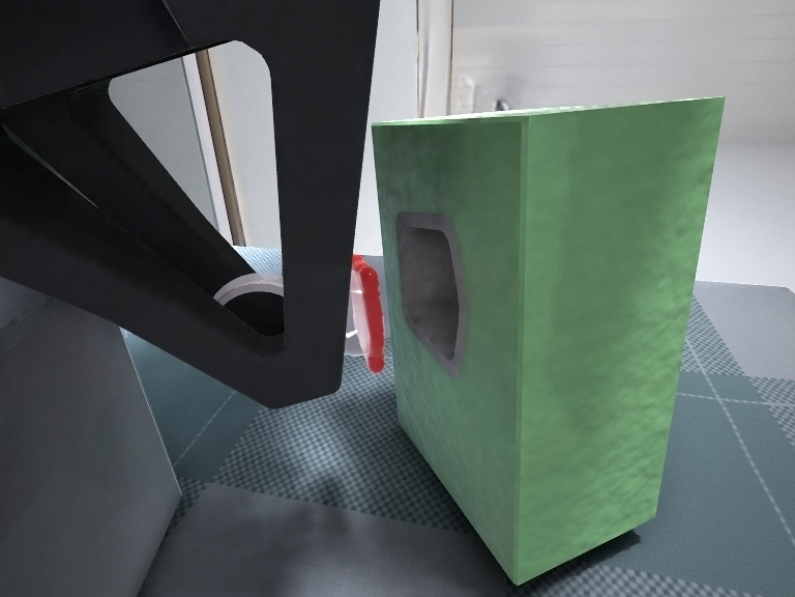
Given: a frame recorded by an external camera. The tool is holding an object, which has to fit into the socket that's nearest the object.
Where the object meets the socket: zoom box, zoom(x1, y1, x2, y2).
zoom(240, 140, 570, 470)
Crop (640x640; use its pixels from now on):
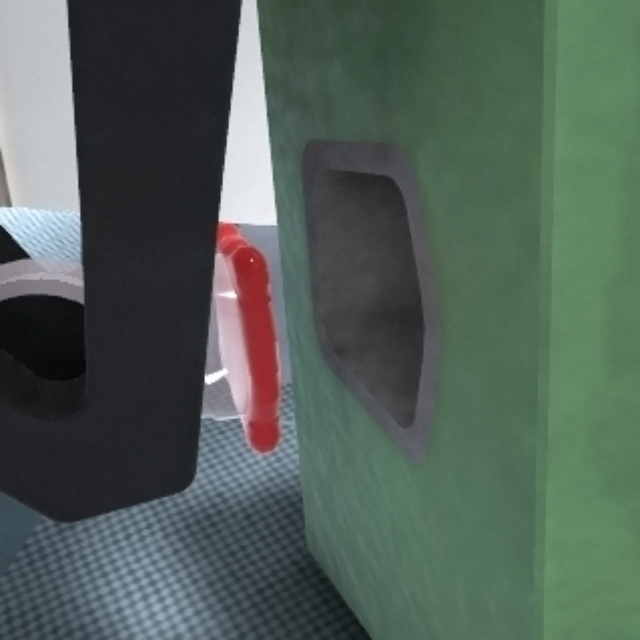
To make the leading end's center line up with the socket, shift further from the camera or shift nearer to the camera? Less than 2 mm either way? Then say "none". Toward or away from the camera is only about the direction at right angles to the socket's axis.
none
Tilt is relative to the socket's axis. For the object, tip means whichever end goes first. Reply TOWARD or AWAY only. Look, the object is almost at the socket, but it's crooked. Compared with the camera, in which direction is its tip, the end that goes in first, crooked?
TOWARD
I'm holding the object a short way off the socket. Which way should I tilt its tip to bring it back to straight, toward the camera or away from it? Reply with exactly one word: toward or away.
away
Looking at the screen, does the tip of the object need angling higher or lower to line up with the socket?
Higher
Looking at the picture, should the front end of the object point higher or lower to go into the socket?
higher
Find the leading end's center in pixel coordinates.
(261, 328)
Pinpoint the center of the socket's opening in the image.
(365, 288)
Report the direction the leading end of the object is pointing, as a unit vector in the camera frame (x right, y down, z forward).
[0.96, -0.15, 0.22]
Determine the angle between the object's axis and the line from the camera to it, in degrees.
80
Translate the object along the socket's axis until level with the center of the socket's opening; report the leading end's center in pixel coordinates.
(371, 303)
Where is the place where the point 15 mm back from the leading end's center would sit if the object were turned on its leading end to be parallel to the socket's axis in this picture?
(117, 362)
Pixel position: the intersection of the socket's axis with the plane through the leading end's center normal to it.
(256, 313)
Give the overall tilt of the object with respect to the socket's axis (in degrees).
8
